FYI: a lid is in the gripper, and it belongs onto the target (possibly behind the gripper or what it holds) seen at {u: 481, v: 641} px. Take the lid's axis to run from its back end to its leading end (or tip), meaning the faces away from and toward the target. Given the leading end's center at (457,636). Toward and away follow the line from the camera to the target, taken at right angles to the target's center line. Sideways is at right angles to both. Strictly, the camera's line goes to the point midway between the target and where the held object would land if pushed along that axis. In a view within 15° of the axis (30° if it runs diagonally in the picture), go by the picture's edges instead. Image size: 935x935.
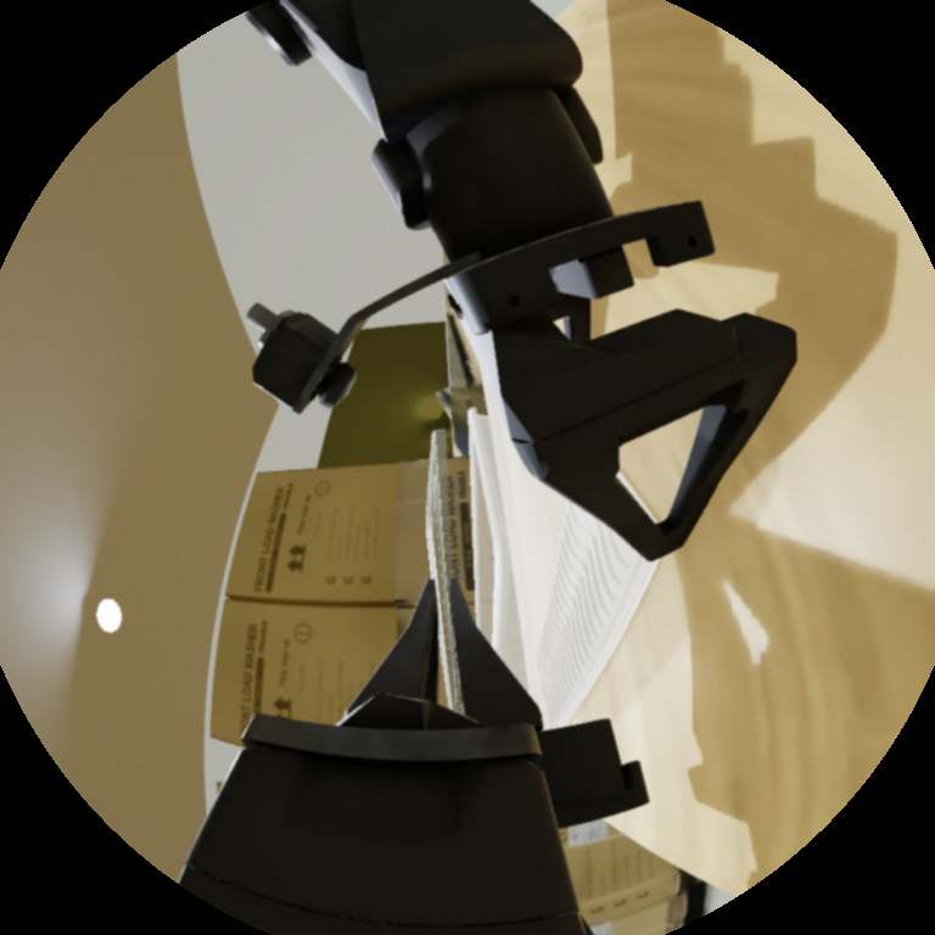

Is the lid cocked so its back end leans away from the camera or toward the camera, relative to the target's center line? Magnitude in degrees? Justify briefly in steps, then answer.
If it were straight, the lid would be seen about 91° from end-on
It's seen about 90° from end-on
Its back end leans 91 - 90 = 1° toward the camera, so its leading end points away from the camera
So: toward, 1°
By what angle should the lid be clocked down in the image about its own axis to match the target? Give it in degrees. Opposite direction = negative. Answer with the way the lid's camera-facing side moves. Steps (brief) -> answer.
Across its leading end, its midline runs from (454,585) to (462,701)
Matched to the target, that would run from (454,580) to (462,705)
So it's rolled about 7° up in the image
So: +7
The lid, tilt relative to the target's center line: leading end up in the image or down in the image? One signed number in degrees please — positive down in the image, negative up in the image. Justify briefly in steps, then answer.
Leading end at (457,636)
10 mm back along its center line: (444,637)
If it were straight, that would be at (444,637)
The difference has a component of 0.1 px up in the image
At about 1.28 px/mm, that's 0.1 / 1.28 = 0.1 mm
Its back end leans asin(0.1 / 10) = 1° that way, so its leading end points down in the image
So: +1
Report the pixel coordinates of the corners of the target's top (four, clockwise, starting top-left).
(468,402), (496,553), (487,759), (478,662)
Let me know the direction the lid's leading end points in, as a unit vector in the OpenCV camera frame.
[1.00, -0.05, 0.05]
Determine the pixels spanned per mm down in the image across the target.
1.5
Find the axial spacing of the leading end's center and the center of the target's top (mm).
16.4 mm
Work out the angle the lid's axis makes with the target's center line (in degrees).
1°
